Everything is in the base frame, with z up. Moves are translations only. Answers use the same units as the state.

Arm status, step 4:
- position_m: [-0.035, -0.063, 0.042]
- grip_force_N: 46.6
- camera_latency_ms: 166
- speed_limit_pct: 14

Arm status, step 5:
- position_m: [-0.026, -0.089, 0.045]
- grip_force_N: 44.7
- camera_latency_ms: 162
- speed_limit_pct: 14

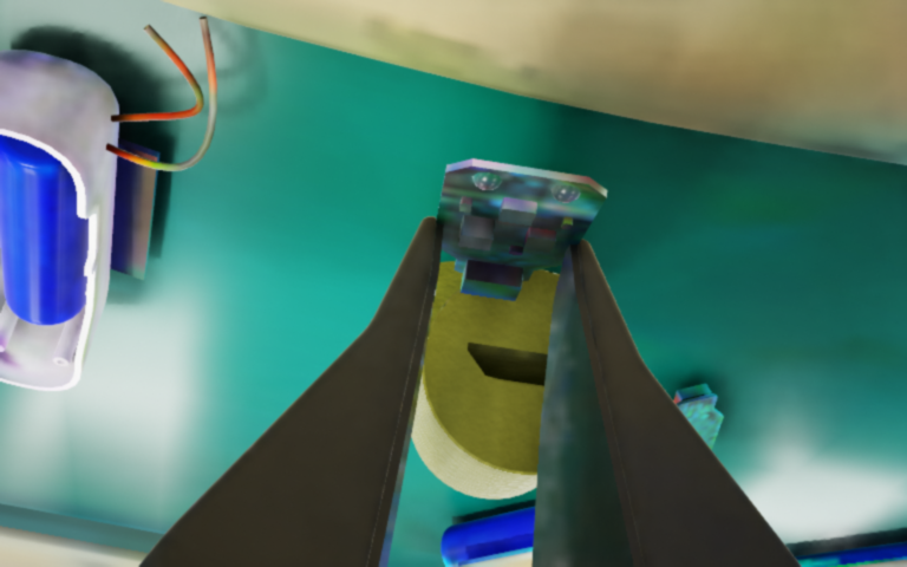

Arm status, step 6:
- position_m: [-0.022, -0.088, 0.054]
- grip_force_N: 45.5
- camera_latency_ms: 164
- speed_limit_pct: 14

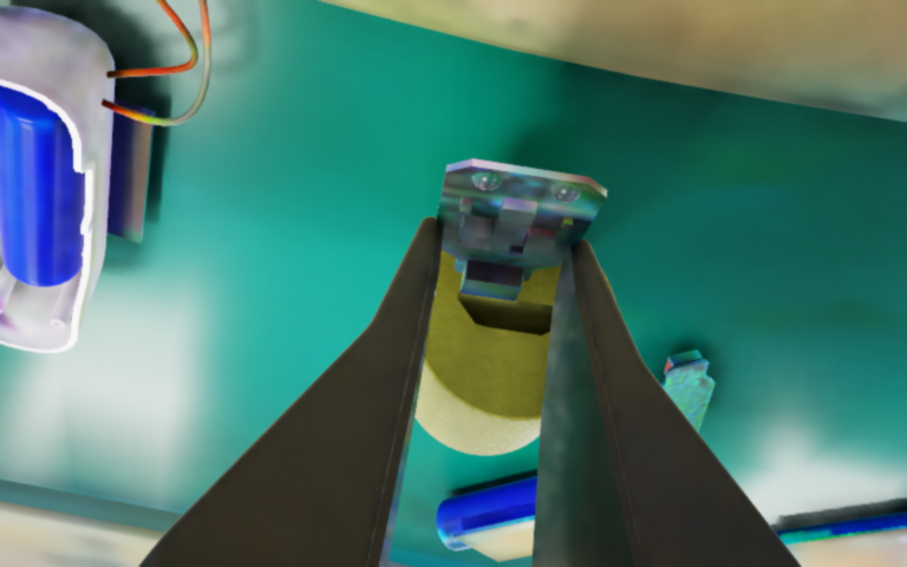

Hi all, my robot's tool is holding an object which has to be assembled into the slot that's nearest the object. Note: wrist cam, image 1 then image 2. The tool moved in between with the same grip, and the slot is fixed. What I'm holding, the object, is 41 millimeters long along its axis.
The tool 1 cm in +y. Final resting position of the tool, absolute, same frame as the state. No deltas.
[-0.022, -0.078, 0.054]
